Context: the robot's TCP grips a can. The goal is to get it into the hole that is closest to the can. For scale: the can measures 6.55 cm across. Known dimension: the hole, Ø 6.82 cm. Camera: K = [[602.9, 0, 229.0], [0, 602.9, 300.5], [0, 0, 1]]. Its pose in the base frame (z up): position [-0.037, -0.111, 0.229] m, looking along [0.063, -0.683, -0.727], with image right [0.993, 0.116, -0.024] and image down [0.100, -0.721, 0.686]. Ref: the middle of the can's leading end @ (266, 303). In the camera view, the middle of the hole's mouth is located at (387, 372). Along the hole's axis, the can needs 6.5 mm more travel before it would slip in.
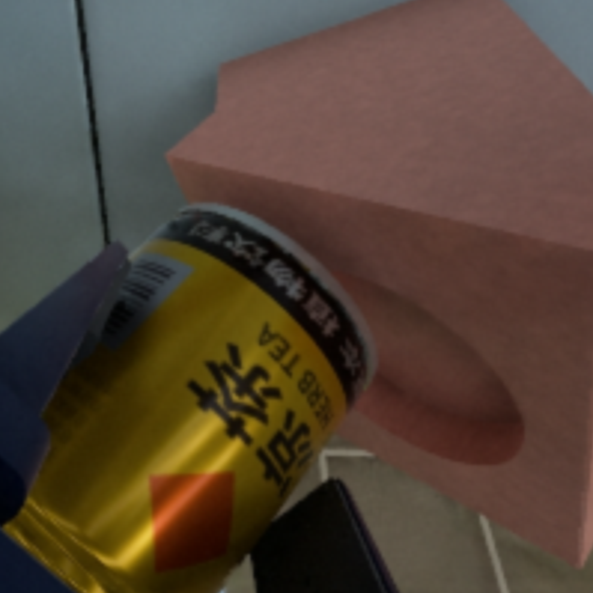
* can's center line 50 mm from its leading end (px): (134, 454)
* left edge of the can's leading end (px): (170, 228)
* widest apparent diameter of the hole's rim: 288 px
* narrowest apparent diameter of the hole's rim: 122 px
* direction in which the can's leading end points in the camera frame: [0.62, -0.68, 0.39]
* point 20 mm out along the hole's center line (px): (341, 432)
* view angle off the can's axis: 65°
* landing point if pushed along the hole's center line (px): (281, 286)
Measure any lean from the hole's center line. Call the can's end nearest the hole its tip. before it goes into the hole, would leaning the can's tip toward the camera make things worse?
no
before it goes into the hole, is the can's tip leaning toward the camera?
no
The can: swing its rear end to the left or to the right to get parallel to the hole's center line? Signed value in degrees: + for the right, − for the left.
-2
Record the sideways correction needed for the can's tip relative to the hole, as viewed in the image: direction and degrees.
Right, 2°
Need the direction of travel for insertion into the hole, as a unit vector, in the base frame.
[0.59, 0.32, -0.74]
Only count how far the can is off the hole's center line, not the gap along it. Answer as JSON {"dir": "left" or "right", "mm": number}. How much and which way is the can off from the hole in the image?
{"dir": "left", "mm": 34}
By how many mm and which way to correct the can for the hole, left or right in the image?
34 mm right
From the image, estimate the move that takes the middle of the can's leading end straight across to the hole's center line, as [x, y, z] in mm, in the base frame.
[27.7, -8.4, 18.7]
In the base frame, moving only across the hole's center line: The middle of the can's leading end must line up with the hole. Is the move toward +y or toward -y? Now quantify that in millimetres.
-y, 8 mm
